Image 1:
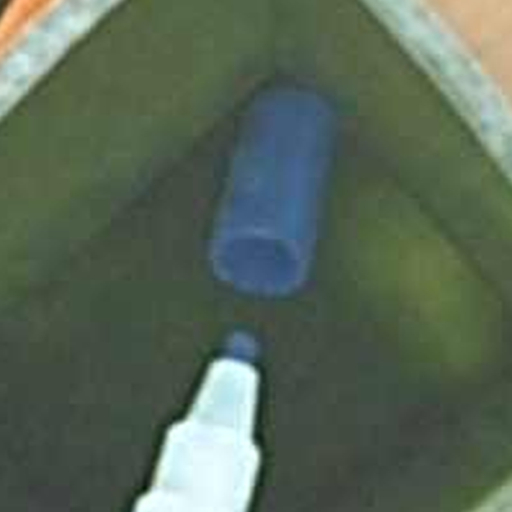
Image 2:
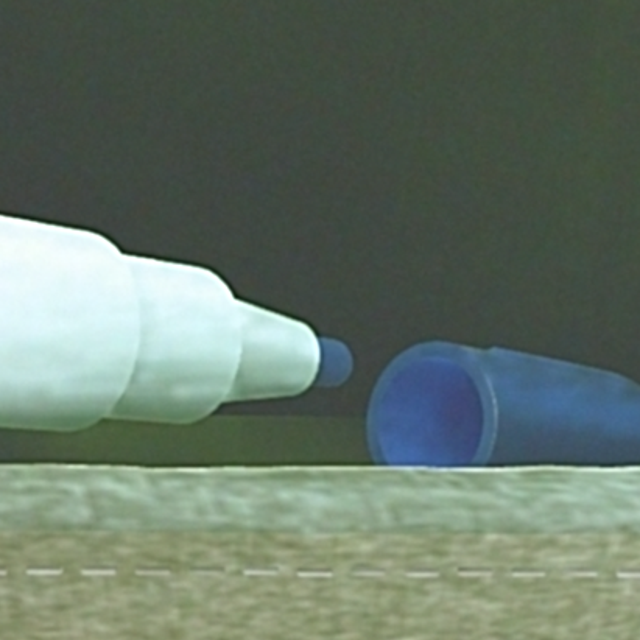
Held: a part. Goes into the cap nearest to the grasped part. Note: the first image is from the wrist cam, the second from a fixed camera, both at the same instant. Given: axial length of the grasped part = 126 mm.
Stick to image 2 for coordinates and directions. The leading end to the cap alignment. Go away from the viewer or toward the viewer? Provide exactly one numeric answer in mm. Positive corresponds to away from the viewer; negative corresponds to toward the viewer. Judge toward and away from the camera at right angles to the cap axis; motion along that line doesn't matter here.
3.5
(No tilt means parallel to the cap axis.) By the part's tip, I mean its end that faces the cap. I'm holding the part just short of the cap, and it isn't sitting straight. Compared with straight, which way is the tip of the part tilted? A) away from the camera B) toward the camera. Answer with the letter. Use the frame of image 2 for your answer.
B
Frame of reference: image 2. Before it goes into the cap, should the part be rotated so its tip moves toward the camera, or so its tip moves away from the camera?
It should be rotated so its tip moves away from the camera.
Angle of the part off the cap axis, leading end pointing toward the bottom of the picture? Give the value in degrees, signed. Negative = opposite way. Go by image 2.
-1
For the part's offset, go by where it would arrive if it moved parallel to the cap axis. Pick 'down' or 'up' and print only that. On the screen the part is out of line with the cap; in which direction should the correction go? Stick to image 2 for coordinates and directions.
down
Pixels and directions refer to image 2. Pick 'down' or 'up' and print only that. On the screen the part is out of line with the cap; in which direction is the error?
up
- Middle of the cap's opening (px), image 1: [257, 263]
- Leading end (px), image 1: [243, 339]
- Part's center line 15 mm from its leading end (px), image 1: [218, 428]
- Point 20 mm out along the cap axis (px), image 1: [233, 366]
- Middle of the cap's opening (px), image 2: [429, 422]
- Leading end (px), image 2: [340, 364]
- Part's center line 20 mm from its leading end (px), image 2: [165, 342]
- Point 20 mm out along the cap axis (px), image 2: [292, 405]
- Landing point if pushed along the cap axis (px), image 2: [466, 383]
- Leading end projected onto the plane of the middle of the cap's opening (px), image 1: [266, 242]
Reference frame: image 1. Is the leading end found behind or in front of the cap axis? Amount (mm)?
5.3 mm in front
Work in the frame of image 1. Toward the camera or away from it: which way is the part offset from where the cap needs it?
Toward
